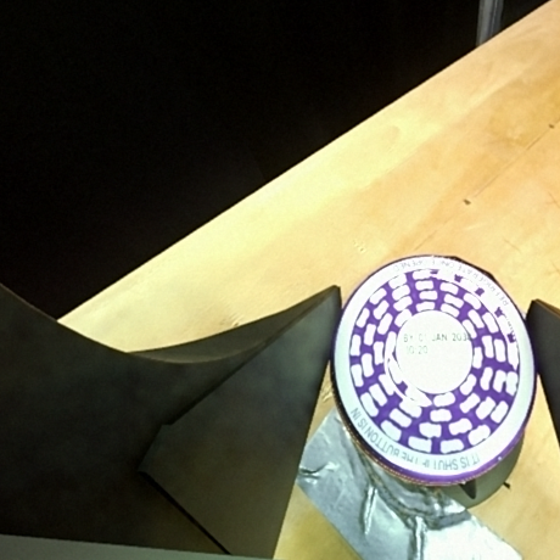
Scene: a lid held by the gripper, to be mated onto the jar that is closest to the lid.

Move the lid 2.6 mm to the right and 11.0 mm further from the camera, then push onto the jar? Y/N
No. Swing the lid's rear end 6 degrees to the left, pivoting on its leading end. Then make that move, and push it straight on.

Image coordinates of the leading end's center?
(431, 354)

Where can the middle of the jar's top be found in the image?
(440, 328)

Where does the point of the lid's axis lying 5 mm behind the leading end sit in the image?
(433, 351)

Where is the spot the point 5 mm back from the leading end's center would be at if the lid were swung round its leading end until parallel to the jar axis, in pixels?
(431, 350)

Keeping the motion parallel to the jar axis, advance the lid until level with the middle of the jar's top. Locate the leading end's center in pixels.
(431, 360)
